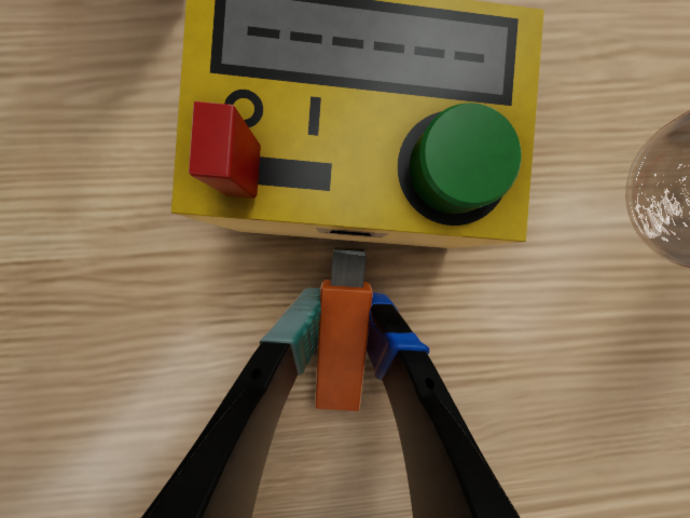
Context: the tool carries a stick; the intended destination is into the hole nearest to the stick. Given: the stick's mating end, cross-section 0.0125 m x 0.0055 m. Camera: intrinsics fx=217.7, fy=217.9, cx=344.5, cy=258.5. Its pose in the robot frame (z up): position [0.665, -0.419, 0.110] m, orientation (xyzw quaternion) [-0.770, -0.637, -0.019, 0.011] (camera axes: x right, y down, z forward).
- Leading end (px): (349, 249)
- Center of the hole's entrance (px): (351, 233)
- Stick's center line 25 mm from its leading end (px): (344, 309)
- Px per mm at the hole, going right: 2.8
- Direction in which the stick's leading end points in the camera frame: [0.07, -0.96, -0.25]
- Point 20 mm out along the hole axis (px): (347, 289)
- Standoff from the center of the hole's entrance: 5 mm
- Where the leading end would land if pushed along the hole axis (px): (350, 234)
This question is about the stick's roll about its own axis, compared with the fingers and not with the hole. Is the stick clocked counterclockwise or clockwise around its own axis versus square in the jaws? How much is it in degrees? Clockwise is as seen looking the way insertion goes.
0°
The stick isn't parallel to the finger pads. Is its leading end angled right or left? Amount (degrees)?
0°
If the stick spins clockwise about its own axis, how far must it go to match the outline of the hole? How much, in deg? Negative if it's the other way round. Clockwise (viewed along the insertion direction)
+1
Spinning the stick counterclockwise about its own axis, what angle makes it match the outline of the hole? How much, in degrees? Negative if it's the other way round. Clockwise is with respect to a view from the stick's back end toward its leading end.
-1
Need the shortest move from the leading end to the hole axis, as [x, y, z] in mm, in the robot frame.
[0.0, -0.1, 4.5]
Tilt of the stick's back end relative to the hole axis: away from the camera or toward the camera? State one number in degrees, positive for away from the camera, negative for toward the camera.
+14
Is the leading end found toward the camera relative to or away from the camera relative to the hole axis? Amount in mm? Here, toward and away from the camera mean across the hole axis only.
Hard to tell from this view: somewhere between 7 mm toward and 8 mm away. A closer look or another angle would help.
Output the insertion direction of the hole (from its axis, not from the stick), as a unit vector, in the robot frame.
[-0.97, 0.26, 0.00]
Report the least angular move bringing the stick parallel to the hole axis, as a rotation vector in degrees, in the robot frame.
[-4, -14, -1]
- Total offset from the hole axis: 4 mm
